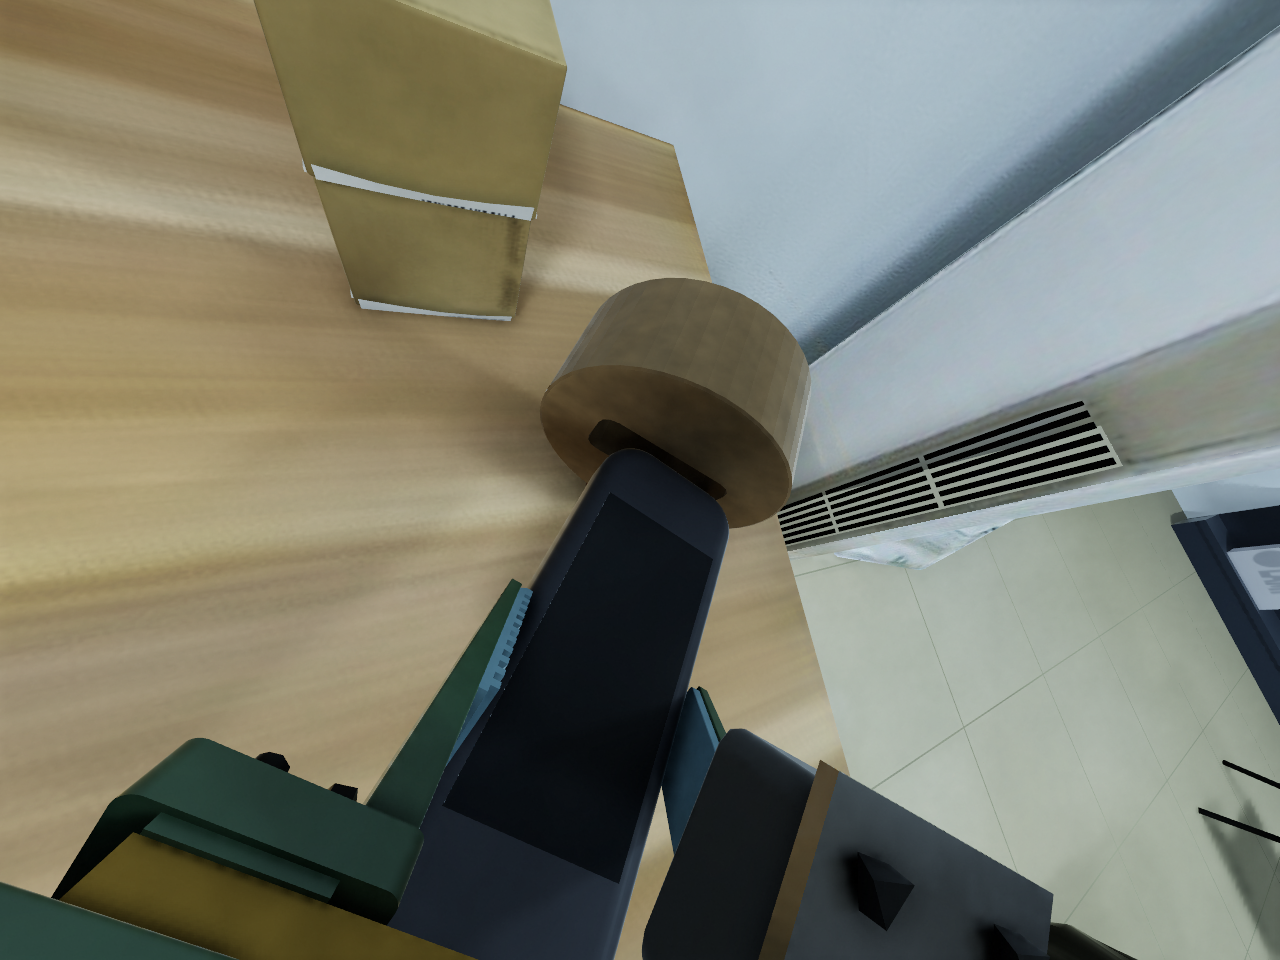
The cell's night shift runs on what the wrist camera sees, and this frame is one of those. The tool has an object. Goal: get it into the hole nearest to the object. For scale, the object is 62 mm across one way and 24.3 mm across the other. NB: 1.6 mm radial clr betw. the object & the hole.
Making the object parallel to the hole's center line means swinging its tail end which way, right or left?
Right
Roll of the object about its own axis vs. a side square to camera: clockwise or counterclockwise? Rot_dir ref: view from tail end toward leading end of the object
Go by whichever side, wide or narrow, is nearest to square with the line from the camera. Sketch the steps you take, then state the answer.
Across its leading end, its midline runs from (630, 455) to (708, 508)
Square to the camera, that would run from (626, 463) to (716, 501)
So it's rolled about 18° clockwise
=> Clockwise
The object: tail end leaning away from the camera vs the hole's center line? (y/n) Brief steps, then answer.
Leading end at (670, 482)
50 mm back along its center line: (629, 580)
If it were straight, that would be at (630, 588)
The difference has a component of 5.1 px towards the camera
At about 0.64 px/mm, that's 5.1 / 0.64 = 8.0 mm
Its tail end leans asin(8.0 / 50) = 9° that way, so its leading end points away from the camera
=> No
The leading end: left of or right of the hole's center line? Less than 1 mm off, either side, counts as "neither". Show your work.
Leading end at (670, 482), hole at (657, 466)
Gap along the axis ≈ 4.3 mm
Pushed straight in, it lands at (673, 474)
Its miss has a component of 18.5 px right
Scale that way ≈ 2.23 px/mm
Offset = 18.5 / 2.23 = 8.3 mm
=> Right
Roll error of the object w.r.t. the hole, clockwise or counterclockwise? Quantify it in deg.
0 degrees
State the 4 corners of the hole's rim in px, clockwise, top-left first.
(604, 414), (733, 492), (699, 508), (584, 441)
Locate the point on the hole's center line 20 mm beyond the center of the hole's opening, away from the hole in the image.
(641, 503)
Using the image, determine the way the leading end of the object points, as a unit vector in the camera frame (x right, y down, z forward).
[0.35, -0.72, 0.60]
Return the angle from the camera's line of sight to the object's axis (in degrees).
52 degrees
